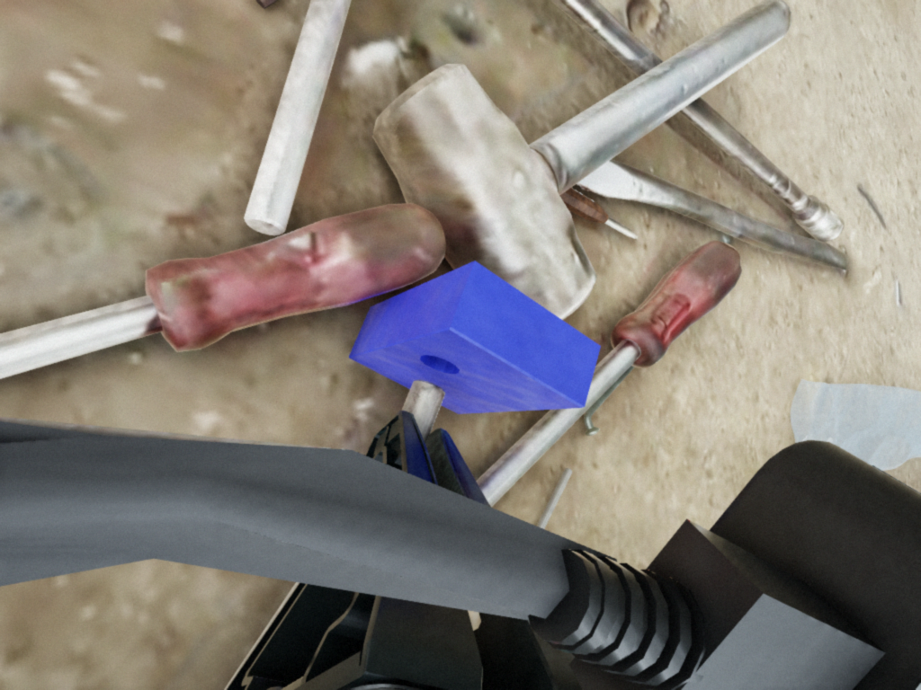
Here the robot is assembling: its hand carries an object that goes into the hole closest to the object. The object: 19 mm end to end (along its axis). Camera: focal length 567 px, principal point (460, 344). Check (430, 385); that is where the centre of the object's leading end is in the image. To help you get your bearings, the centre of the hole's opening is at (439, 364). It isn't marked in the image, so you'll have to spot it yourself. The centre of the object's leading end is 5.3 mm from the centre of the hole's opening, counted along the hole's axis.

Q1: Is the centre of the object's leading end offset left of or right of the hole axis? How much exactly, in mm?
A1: left, 0.4 mm
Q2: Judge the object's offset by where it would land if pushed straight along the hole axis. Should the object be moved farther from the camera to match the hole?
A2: No
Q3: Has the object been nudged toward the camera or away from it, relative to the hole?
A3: Away from it
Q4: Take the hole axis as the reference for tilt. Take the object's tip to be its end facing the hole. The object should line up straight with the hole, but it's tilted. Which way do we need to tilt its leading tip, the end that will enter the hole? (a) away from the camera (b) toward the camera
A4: a
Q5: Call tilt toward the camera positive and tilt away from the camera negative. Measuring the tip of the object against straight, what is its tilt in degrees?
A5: +3°
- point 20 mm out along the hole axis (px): (414, 431)
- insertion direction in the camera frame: [0.32, -0.88, 0.35]
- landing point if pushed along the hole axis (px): (436, 369)
